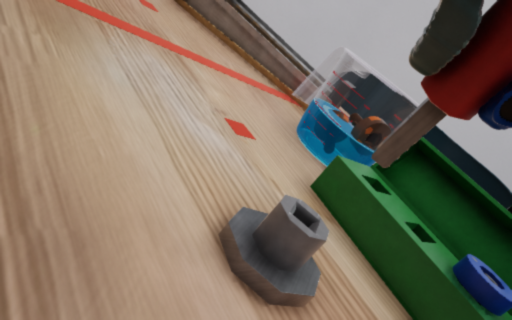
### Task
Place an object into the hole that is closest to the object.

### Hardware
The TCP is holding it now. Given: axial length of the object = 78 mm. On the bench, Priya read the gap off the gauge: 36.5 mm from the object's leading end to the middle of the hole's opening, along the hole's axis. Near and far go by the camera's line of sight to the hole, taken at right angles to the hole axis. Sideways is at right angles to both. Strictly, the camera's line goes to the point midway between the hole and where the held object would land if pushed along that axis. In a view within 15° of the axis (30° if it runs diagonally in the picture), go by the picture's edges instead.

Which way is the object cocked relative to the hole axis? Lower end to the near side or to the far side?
far side

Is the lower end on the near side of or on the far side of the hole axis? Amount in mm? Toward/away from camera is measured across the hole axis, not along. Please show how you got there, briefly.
Lower end at (379, 159), hole at (305, 216)
Gap along the axis ≈ 36.5 mm
Pushed straight in, it lands at (319, 223)
Its miss has a component of 4.9 px to the far side
Scale that way ≈ 0.92 px/mm
Offset = 4.9 / 0.92 = 5.3 mm
So: far side, 5.3 mm

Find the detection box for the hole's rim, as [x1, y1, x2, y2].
[291, 202, 318, 232]

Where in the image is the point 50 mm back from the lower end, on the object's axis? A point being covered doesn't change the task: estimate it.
(484, 61)

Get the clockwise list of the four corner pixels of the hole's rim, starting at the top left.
(296, 202), (318, 220), (314, 232), (291, 212)

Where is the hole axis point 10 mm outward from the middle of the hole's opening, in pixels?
(320, 199)

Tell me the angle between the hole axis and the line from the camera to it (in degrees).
67°

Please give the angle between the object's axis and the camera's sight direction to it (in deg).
57°

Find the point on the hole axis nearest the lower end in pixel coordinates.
(365, 151)
